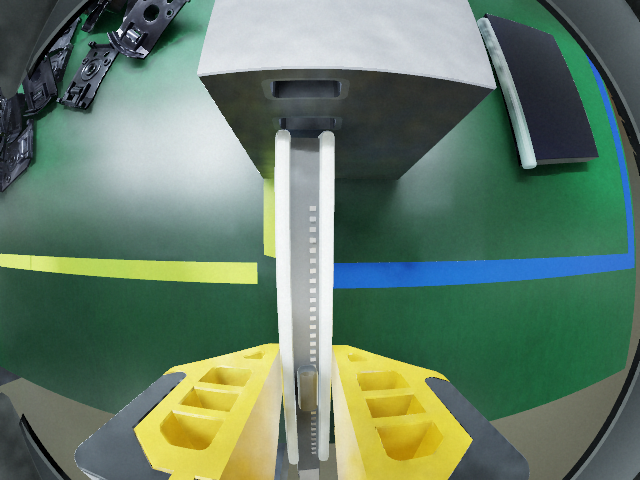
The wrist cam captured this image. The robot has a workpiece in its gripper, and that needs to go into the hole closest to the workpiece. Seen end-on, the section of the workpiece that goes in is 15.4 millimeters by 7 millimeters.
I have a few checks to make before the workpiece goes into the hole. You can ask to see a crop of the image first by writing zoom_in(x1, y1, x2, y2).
zoom_in(150, 50, 460, 360)
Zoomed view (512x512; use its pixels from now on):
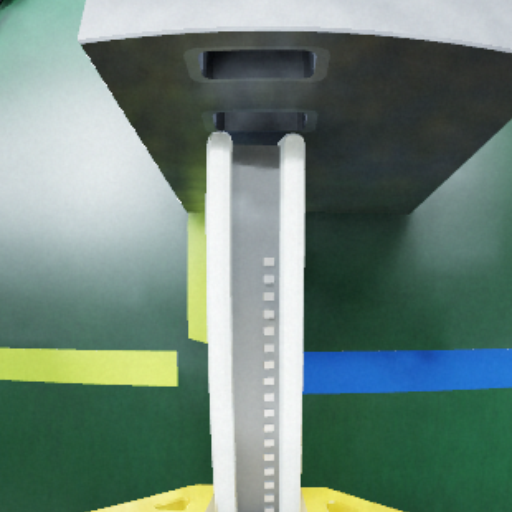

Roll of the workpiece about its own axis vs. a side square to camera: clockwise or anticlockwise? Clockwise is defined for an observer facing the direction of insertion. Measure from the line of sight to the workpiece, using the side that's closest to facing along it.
clockwise

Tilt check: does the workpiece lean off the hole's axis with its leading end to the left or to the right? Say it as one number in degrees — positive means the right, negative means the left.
0

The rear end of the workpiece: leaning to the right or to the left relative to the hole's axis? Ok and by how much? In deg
0 deg

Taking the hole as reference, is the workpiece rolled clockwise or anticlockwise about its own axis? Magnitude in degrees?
9 deg clockwise

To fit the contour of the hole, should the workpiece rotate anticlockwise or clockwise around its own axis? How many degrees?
9 deg anticlockwise

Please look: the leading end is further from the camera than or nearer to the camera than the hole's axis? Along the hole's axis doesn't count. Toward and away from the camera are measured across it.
nearer

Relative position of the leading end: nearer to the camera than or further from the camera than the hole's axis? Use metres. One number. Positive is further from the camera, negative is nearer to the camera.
-0.005

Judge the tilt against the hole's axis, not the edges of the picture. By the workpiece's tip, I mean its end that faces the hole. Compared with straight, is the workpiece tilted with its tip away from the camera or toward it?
It's tilted with its tip toward the camera.

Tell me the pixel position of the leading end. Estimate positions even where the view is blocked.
[255, 134]

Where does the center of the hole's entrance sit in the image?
[259, 121]

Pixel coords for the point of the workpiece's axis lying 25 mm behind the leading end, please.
[254, 287]

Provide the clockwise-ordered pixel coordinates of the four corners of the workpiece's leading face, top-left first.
[208, 129], [306, 132], [296, 140], [206, 138]

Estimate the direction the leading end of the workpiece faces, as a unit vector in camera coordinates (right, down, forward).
[0.00, -0.99, -0.17]

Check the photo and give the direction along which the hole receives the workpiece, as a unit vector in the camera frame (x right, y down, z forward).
[0.00, -1.00, 0.06]

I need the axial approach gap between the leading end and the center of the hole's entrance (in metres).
0.005

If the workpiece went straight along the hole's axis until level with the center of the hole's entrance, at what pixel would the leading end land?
[255, 108]

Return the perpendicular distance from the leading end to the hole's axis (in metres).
0.005
